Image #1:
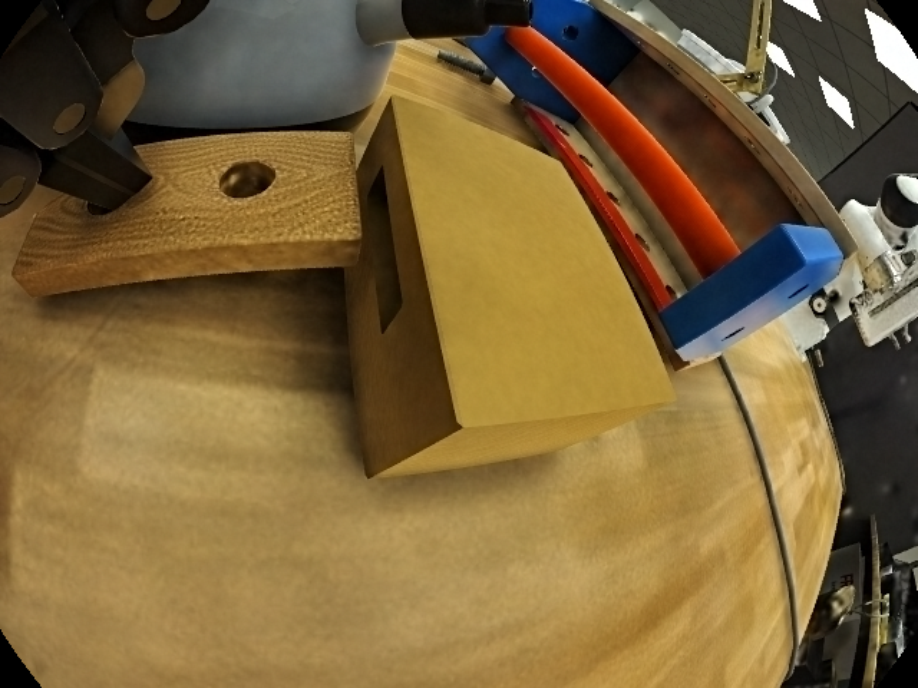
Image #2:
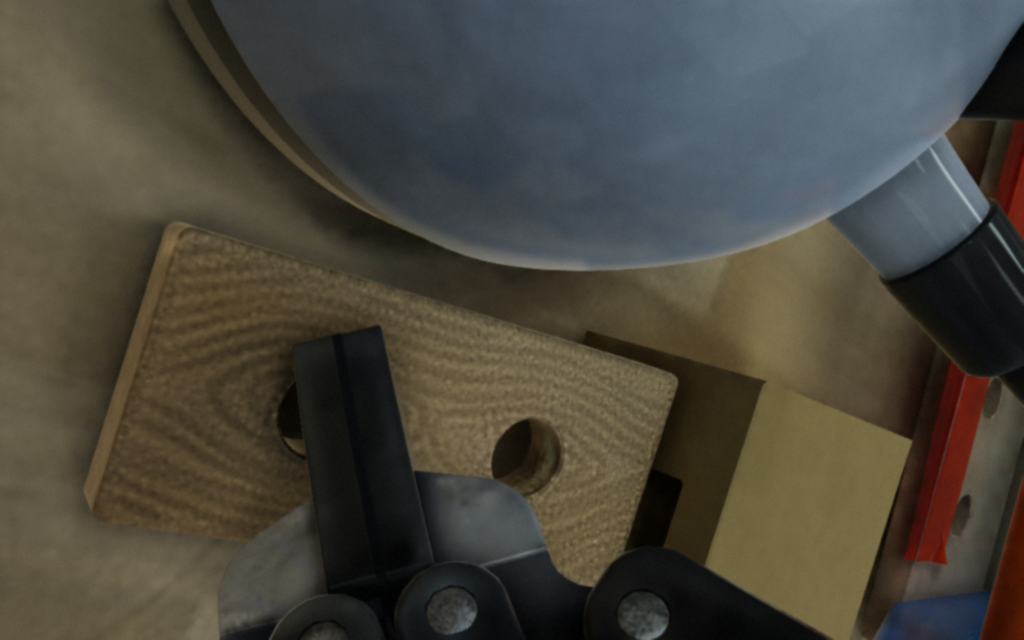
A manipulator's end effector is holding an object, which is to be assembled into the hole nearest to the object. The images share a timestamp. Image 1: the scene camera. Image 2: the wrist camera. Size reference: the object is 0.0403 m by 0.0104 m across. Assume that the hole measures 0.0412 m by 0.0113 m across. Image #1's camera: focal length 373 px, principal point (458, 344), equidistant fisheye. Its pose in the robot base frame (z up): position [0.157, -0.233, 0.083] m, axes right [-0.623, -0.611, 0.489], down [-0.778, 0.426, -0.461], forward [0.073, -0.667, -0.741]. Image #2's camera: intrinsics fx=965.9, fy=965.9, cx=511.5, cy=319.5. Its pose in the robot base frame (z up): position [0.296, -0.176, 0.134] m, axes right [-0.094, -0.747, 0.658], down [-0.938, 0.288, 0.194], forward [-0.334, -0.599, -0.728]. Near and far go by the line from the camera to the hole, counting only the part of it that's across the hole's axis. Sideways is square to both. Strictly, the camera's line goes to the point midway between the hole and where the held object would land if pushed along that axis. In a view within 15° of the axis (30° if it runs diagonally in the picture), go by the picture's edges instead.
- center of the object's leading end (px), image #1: (354, 191)
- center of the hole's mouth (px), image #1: (380, 239)
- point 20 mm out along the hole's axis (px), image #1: (288, 225)
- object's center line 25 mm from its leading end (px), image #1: (254, 193)
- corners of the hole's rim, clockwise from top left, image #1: (382, 163), (403, 305), (381, 336), (367, 196)
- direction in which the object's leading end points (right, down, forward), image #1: [0.92, -0.07, 0.39]
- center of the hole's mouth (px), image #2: (625, 579)
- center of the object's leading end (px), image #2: (630, 475)
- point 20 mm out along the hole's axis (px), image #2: (553, 571)
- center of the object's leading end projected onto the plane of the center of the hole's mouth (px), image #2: (644, 478)
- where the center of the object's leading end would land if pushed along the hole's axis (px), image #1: (371, 194)
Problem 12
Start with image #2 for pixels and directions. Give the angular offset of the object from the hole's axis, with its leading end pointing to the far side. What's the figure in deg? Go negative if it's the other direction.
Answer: -11
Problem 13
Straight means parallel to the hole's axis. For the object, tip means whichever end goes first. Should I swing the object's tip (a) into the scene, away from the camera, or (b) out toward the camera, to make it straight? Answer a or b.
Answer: a
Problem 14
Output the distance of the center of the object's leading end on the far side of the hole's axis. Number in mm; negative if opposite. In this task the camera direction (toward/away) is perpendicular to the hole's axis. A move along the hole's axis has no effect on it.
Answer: -1.2
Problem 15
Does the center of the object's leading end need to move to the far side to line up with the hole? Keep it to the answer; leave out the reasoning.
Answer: yes
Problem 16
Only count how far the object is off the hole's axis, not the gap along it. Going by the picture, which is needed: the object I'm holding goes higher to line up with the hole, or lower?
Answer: lower
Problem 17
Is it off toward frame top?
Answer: Yes
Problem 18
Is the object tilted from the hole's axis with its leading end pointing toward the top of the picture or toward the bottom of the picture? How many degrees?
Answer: 0°
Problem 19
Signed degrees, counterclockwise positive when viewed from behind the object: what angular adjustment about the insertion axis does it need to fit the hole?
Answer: +2
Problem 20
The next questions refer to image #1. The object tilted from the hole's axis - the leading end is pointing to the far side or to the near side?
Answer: near side
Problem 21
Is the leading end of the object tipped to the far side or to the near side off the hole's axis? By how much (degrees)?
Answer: 6° to the near side
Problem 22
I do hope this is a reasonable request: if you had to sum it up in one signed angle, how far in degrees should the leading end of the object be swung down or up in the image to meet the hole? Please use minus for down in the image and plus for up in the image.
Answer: -10°
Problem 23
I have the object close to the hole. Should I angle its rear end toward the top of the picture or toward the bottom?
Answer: Top
